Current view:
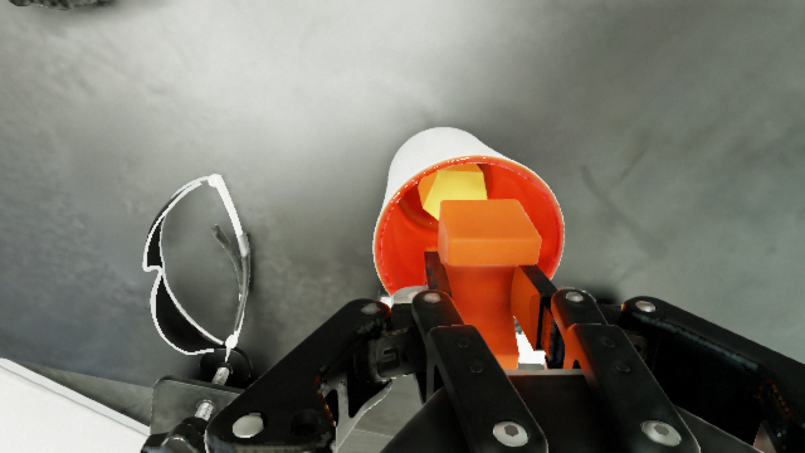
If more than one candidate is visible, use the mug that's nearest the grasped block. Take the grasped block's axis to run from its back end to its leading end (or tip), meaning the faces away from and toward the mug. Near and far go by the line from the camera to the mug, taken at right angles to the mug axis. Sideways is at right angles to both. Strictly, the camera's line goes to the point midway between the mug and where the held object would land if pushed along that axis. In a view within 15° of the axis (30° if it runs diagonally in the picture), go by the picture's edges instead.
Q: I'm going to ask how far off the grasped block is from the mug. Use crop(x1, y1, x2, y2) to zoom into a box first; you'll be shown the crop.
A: crop(290, 10, 680, 400)
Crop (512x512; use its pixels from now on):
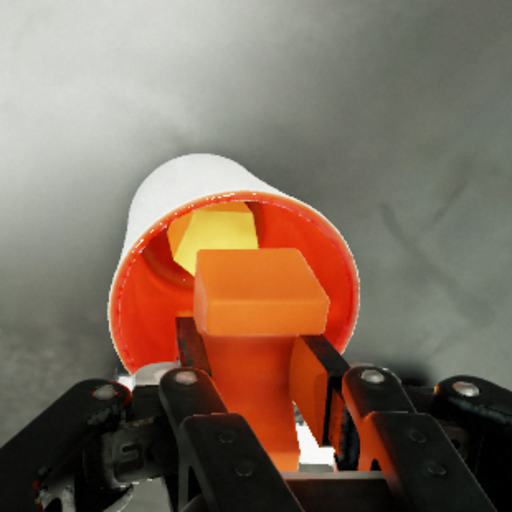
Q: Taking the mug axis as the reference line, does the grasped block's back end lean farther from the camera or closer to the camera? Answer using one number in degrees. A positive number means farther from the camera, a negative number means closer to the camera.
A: +5
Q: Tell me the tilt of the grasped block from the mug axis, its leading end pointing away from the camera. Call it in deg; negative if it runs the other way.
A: -5
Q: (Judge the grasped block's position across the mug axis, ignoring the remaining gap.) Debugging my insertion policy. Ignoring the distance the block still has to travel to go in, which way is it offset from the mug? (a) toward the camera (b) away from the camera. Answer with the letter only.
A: a
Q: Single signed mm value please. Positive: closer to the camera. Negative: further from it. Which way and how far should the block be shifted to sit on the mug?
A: -6.4
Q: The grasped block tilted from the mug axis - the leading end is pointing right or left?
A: Right
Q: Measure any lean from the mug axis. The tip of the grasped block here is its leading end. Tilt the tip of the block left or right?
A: Left
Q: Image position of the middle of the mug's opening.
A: (235, 314)
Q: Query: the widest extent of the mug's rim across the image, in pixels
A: 236 px
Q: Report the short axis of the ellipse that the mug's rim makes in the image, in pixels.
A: 206 px
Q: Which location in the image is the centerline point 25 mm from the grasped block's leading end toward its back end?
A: (254, 387)
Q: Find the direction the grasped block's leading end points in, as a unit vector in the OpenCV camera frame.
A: [-0.03, -0.49, 0.87]
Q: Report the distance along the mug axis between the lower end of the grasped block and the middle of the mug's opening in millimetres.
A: 24.9 mm
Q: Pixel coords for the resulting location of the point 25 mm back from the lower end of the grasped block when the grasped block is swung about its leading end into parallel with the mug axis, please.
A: (256, 379)
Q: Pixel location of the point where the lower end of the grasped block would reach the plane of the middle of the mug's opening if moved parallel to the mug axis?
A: (225, 301)
